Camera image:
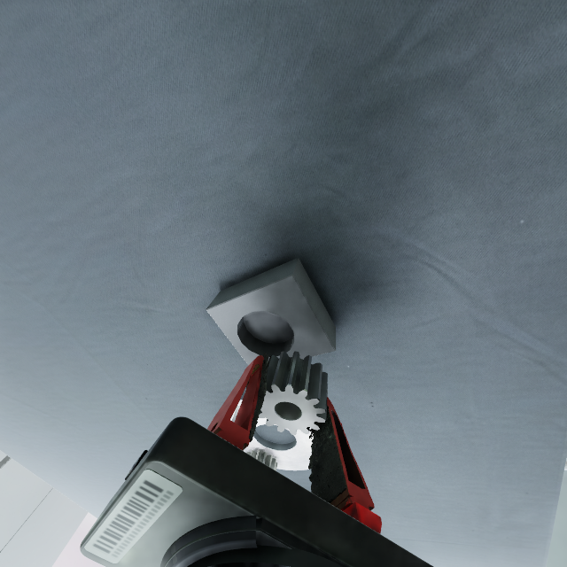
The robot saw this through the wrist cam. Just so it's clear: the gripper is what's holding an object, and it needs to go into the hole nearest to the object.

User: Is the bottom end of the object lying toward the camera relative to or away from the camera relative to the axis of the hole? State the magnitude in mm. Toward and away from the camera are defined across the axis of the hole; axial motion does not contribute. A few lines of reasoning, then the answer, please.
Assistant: Leading end at (294, 375), hole at (265, 335)
Gap along the axis ≈ 27.1 mm
Pushed straight in, it lands at (300, 346)
Its miss has a component of 1.3 px away from the camera
Scale that way ≈ 1.01 px/mm
Offset = 1.3 / 1.01 = 1.3 mm
Final answer: away, 1.3 mm

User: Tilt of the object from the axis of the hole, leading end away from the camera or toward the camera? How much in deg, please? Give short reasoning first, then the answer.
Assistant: Leading end at (294, 375)
20 mm back along its center line: (289, 402)
If it were straight, that would be at (290, 403)
The difference has a component of 0.6 px toward the camera
At about 1.09 px/mm, that's 0.6 / 1.09 = 0.6 mm
Its back end leans asin(0.6 / 20) = 2° that way, so its leading end points away from the camera
Final answer: away, 2°

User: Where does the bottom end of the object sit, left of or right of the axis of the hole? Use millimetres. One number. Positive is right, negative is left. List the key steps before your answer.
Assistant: Leading end at (294, 375), hole at (265, 335)
Gap along the axis ≈ 27.1 mm
Pushed straight in, it lands at (300, 346)
Its miss has a component of 36.3 px right
Scale that way ≈ 1.36 px/mm
Offset = 36.3 / 1.36 = 26.7 mm
Final answer: 26.7

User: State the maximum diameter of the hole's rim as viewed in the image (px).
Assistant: 59 px

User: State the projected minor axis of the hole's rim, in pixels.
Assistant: 44 px

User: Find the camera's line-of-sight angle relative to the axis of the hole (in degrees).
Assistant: 43°

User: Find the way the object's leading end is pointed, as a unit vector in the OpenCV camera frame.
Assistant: [0.19, -0.46, 0.87]

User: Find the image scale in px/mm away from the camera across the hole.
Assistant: 1.0
